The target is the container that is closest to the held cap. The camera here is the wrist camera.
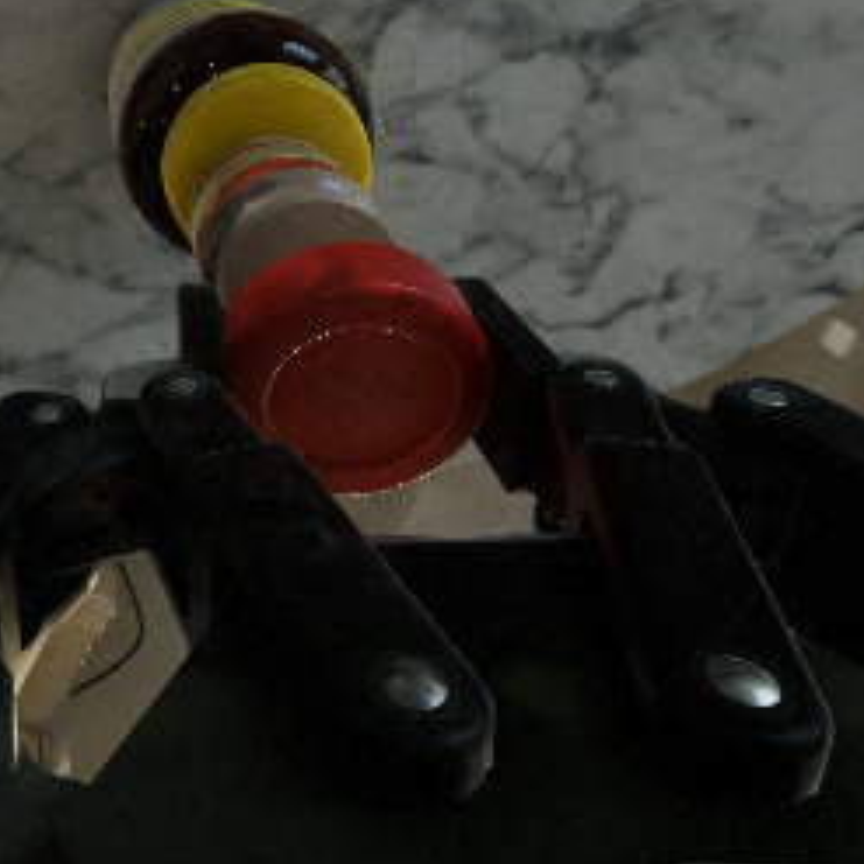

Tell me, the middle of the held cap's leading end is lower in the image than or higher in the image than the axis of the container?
Higher
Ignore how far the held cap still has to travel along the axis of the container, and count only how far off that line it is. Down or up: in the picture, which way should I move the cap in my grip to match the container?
down
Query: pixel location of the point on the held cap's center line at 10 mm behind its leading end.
(351, 387)
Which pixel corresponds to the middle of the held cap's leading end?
(340, 349)
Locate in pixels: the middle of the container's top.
(313, 288)
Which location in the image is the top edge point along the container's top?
(319, 199)
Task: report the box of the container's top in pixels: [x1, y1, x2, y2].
[223, 200, 403, 370]
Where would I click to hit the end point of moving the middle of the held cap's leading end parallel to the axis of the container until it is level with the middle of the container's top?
(290, 269)
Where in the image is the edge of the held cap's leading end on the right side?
(468, 351)
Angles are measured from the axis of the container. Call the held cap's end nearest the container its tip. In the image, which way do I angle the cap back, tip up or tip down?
Tip down
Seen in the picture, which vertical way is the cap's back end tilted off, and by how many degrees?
Down, 12.7°
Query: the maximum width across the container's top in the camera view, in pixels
186 px
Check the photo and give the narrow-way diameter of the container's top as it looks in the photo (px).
166 px
